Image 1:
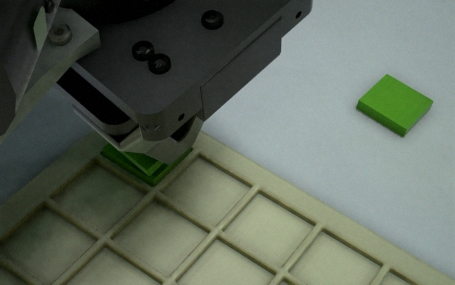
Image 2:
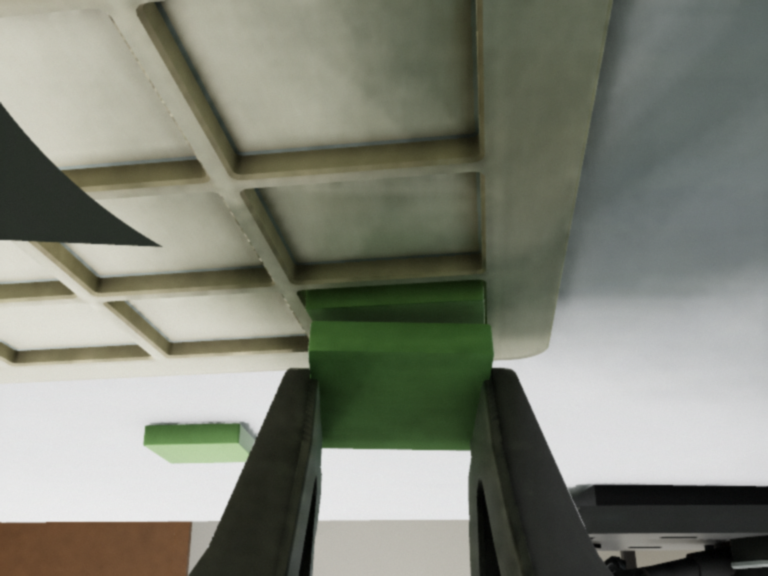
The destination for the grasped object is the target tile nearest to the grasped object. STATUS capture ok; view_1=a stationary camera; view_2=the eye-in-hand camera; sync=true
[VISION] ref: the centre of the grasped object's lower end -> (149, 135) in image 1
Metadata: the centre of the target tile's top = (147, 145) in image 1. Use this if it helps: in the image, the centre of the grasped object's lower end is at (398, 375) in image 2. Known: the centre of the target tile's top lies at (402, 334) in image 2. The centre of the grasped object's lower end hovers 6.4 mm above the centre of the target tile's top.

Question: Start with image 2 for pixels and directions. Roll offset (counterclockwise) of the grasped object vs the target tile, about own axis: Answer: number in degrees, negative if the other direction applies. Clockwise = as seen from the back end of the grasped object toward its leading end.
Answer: -8

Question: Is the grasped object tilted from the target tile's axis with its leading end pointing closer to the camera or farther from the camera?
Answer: Farther

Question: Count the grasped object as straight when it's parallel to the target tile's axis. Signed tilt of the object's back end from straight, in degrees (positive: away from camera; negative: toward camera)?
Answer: -19°
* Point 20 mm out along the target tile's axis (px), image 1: (150, 109)
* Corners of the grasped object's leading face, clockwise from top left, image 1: (104, 139), (150, 96), (195, 132), (149, 177)
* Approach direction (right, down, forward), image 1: [-0.13, 0.68, 0.72]
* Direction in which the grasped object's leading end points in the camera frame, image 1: [0.08, 0.47, 0.88]
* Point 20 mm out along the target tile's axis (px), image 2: (405, 466)
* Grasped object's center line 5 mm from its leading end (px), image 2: (398, 403)
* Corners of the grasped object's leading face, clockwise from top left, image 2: (310, 319), (491, 323), (473, 422), (318, 420)
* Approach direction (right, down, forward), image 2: [-0.01, -0.92, 0.39]
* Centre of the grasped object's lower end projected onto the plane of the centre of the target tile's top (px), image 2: (397, 334)
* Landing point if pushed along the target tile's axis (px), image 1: (148, 146)
